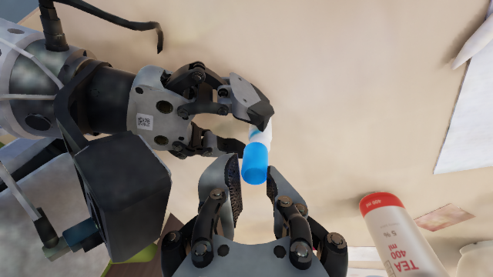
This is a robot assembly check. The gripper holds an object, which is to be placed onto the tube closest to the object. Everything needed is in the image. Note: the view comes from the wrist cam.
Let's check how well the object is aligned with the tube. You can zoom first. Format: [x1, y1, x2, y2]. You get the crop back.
[210, 100, 310, 200]
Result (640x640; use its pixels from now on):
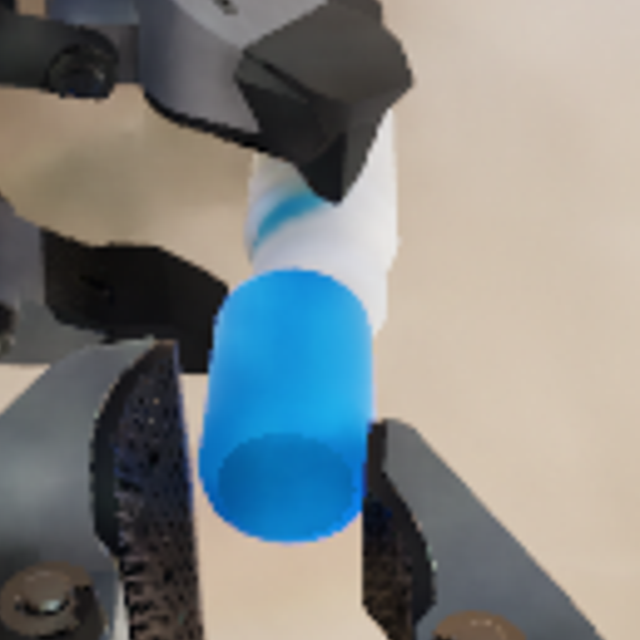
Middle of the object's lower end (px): [293, 333]
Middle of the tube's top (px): [317, 310]
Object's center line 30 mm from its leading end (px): [287, 457]
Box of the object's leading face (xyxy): [216, 267, 371, 395]
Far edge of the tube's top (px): [314, 360]
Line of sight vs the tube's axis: 41°
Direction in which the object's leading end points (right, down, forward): [0.07, -0.50, 0.86]
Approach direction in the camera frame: [0.08, -0.62, 0.78]
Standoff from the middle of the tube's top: 3 mm
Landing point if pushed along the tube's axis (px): [294, 321]
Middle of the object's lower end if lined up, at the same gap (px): [316, 321]
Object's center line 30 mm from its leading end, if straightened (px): [284, 478]

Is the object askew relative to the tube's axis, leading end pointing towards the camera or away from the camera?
Away

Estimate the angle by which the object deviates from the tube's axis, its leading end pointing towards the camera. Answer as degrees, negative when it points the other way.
-8

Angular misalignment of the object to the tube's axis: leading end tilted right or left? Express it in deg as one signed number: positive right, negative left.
0

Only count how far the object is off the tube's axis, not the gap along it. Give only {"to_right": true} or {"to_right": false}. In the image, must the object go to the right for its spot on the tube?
{"to_right": true}
